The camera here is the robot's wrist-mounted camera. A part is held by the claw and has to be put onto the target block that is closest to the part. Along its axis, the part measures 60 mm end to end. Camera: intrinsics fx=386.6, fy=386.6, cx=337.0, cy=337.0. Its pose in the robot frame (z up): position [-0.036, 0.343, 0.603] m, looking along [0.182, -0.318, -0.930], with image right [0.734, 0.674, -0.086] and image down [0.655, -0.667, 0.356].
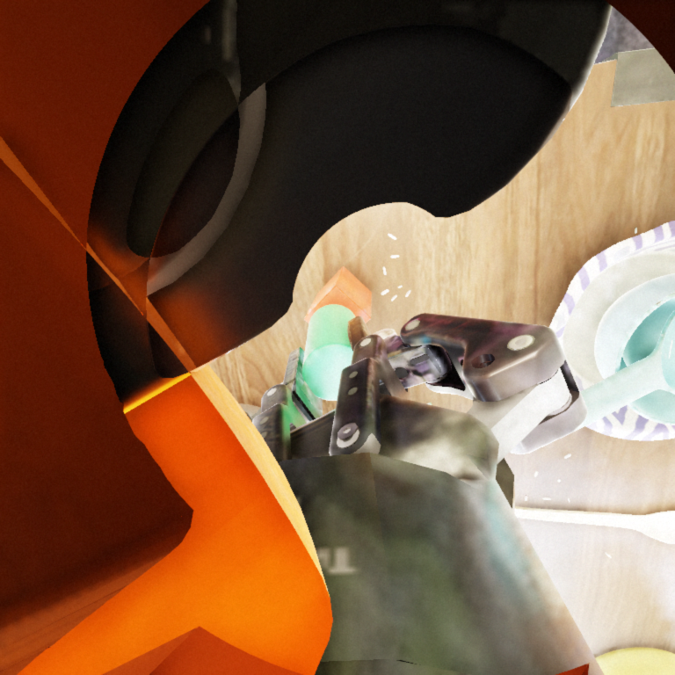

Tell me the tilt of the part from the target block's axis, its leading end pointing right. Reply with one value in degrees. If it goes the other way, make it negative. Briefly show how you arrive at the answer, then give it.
Leading end at [333, 327]
50 mm back along its center line: [335, 365]
If it were straight, that would be at [322, 362]
The difference has a component of 12.9 px right
At about 2.15 px/mm, that's 12.9 / 2.15 = 6.0 mm
Its tail end leans asin(6.0 / 50) = 7° that way, so its leading end points left
Final answer: -7
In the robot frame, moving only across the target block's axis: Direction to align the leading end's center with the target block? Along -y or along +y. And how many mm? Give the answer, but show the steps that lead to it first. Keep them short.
Move right ≈ 0.8 mm, along [0.89, 0.46, 0.00]
Move to the far side ≈ -4.2 mm, along [0.46, -0.89, 0.00]
y: 0.8 × 0.46 + -4.2 × -0.89 = 4.1 mm
Final answer: +y, 4.1 mm
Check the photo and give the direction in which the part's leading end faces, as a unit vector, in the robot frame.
[-0.10, -0.06, -0.99]
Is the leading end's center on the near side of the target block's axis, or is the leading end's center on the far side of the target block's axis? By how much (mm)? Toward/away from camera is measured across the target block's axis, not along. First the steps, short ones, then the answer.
Leading end at [333, 327], target block at [337, 318]
Gap along the axis ≈ 3.9 mm
Pushed straight on, it lands at [333, 324]
Its miss has a component of 6.7 px to the far side
Scale that way ≈ 1.59 px/mm
Offset = 6.7 / 1.59 = 4.2 mm
Final answer: far side, 4.2 mm
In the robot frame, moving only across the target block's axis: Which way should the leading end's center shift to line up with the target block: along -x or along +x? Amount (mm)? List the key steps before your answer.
Move right ≈ 0.8 mm, along [0.89, 0.46, 0.00]
Move to the far side ≈ -4.2 mm, along [0.46, -0.89, 0.00]
x: 0.8 × 0.89 + -4.2 × 0.46 = -1.2 mm
Final answer: -x, 1.2 mm
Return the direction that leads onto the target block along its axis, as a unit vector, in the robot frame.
[0.00, 0.00, -1.00]
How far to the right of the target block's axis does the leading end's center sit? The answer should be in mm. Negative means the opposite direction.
-0.8
